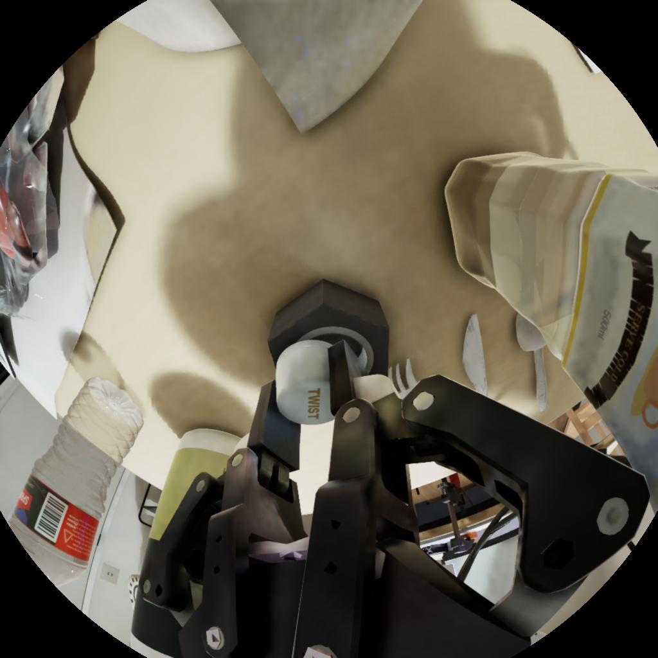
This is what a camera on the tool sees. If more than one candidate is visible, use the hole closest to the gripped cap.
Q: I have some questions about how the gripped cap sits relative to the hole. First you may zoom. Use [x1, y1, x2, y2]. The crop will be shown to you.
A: [240, 260, 410, 430]
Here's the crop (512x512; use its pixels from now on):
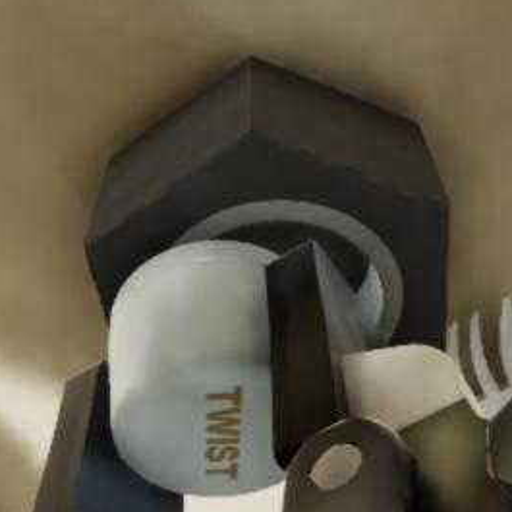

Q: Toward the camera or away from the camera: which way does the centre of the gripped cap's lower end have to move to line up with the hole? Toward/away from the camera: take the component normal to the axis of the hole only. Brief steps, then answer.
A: Leading end at [214, 326], hole at [276, 311]
Gap along the axis ≈ 2.0 mm
Pushed straight in, it lands at [214, 317]
Its miss has a component of 6.8 px away from the camera
Scale that way ≈ 4.96 px/mm
Offset = 6.8 / 4.96 = 1.4 mm
So: toward

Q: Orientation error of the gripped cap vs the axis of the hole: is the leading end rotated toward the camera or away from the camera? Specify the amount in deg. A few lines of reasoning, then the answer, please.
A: If it were straight, the gripped cap would be seen about 42° from end-on
It's seen about 43° from end-on
Its rear end leans 43 - 42 = 1° away from the camera, so its leading end points toward the camera
So: 1 degree toward

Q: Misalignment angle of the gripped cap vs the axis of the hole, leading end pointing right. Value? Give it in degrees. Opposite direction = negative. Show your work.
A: Leading end at [214, 326]
20 mm back along its center line: [221, 427]
If it were straight, that would be at [208, 427]
The difference has a component of 13.2 px right
At about 7.59 px/mm, that's 13.2 / 7.59 = 1.7 mm
Its rear end leans asin(1.7 / 20) = 5° that way, so its leading end points left
So: -5
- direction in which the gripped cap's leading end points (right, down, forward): [-0.10, -0.56, 0.83]
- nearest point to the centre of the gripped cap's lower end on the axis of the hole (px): [276, 320]
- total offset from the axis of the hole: 9.5 mm
